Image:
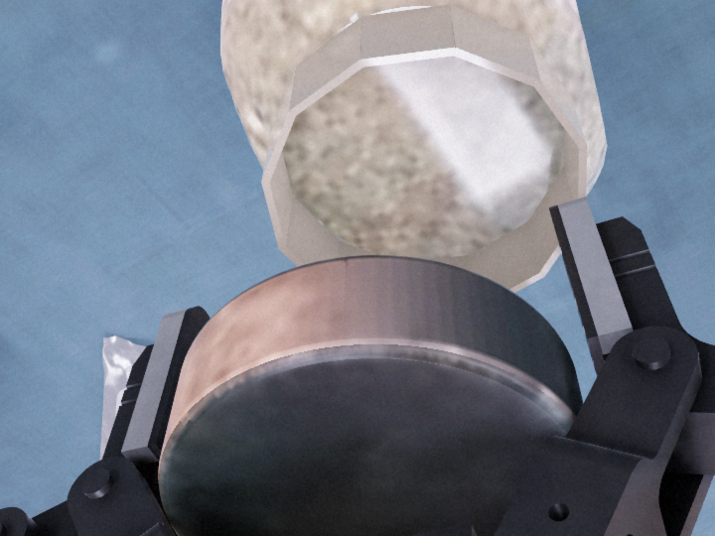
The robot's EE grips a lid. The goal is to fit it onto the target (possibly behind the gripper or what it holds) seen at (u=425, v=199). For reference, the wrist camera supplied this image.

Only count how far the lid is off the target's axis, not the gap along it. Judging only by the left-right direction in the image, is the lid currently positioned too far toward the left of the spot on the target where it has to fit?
Yes
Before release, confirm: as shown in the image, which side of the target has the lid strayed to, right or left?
Left
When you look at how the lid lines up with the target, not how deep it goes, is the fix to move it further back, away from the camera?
No
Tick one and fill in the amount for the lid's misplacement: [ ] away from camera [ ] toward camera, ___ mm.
Away from camera, 18.9 mm
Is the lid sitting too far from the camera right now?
Yes
